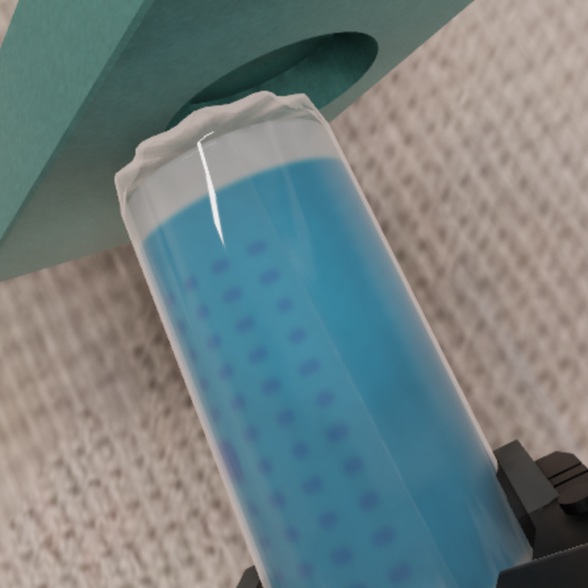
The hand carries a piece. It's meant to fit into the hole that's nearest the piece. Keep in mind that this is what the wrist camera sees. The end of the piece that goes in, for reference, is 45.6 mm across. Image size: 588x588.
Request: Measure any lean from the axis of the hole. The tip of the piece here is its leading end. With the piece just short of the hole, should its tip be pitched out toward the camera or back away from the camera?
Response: Out toward the camera
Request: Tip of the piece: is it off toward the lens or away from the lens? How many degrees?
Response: Away from the lens, 5°
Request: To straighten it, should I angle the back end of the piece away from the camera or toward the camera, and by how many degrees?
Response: Away from the camera, 5 degrees
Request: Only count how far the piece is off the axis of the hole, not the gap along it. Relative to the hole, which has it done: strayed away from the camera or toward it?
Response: away
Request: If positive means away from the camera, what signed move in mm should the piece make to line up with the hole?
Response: -4.9 mm
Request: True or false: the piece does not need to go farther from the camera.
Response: True
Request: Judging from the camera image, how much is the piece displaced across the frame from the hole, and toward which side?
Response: 14.7 mm toward the left
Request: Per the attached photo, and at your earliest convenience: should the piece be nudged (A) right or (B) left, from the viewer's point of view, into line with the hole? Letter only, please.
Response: A
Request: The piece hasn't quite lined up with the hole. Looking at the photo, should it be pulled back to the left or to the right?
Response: It should be pulled back to the right.
